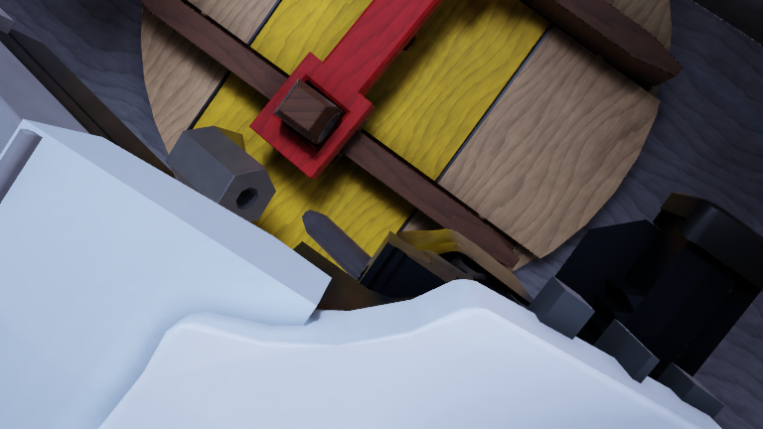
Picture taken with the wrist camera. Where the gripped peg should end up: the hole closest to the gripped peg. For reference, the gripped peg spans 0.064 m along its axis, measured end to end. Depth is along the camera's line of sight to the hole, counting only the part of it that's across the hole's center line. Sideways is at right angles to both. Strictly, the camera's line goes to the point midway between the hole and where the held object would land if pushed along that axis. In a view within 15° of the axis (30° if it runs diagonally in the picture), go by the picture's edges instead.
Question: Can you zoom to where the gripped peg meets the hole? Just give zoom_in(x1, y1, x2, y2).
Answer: zoom_in(200, 90, 410, 300)
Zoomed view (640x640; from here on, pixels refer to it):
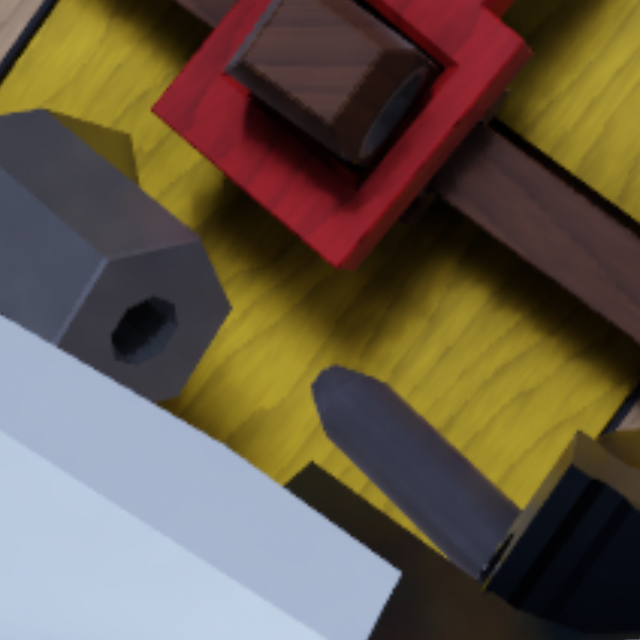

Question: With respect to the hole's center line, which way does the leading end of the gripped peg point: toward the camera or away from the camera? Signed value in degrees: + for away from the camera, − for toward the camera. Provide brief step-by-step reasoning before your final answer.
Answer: If it were straight, the gripped peg would be seen about 52° from end-on
It's seen about 48° from end-on
Its rear end leans 52 - 48 = 4° toward the camera, so its leading end points away from the camera
Final answer: 4

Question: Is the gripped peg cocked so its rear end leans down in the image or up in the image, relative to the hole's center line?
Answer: Down

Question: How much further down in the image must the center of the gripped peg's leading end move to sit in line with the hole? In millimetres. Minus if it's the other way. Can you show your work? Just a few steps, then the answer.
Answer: Leading end at (327,381), hole at (144,331)
Gap along the axis ≈ 24.9 mm
Pushed straight in, it lands at (178,257)
Its miss has a component of 78.4 px up in the image
Scale that way ≈ 9.81 px/mm
Offset = 78.4 / 9.81 = 8.0 mm
Final answer: 8.0
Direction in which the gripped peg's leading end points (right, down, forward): [-0.60, -0.52, 0.61]
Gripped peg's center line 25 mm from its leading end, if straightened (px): (499,525)
